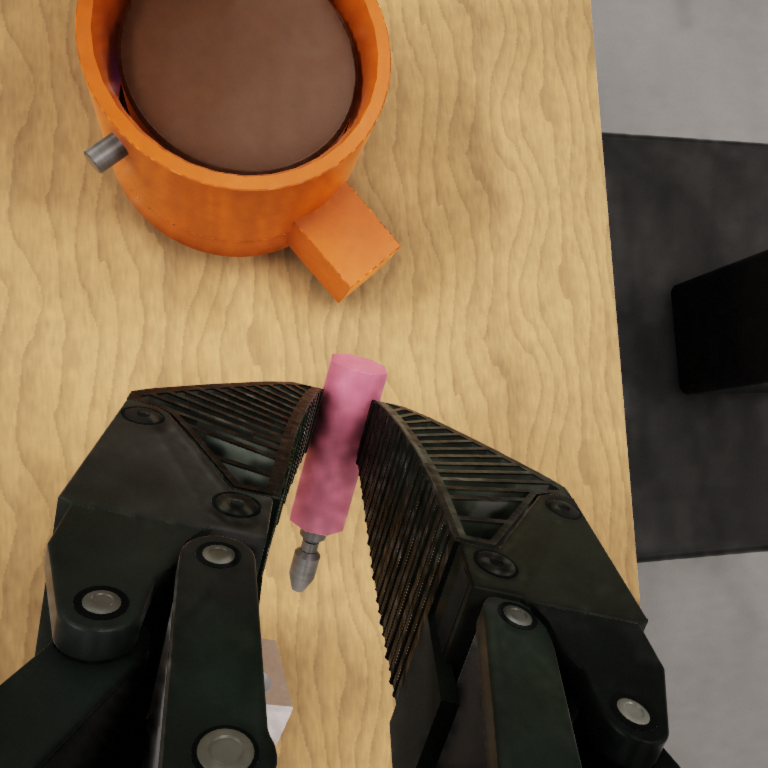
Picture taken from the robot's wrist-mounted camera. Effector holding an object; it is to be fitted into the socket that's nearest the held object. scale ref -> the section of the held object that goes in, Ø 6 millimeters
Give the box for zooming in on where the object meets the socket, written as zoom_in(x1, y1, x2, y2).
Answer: zoom_in(120, 450, 420, 750)
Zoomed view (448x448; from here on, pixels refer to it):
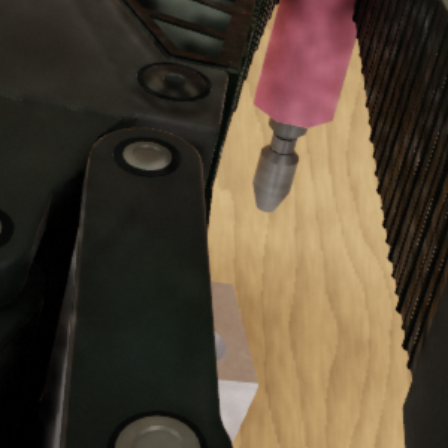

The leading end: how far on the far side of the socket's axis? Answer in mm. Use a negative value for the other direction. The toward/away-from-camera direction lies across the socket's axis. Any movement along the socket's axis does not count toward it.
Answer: -2.3

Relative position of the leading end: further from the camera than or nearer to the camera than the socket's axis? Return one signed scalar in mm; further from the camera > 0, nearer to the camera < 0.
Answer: -2.3

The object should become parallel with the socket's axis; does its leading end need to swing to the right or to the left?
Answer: Left

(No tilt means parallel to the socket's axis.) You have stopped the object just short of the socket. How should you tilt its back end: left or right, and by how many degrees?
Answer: Right, 7°

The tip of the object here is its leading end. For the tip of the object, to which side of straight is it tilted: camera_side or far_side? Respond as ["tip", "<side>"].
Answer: ["tip", "far_side"]

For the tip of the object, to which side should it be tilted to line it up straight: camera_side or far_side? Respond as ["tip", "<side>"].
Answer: ["tip", "camera_side"]

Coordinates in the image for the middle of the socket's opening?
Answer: (202, 343)

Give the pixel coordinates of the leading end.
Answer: (265, 207)

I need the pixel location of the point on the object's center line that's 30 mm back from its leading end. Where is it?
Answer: (312, 35)

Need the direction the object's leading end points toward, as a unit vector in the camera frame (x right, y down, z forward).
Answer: [-0.26, 0.93, 0.27]

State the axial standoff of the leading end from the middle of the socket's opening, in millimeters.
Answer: 28.5 mm

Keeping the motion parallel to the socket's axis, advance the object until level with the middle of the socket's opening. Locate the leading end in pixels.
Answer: (202, 353)

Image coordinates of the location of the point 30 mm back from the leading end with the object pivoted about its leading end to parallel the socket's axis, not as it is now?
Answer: (338, 40)
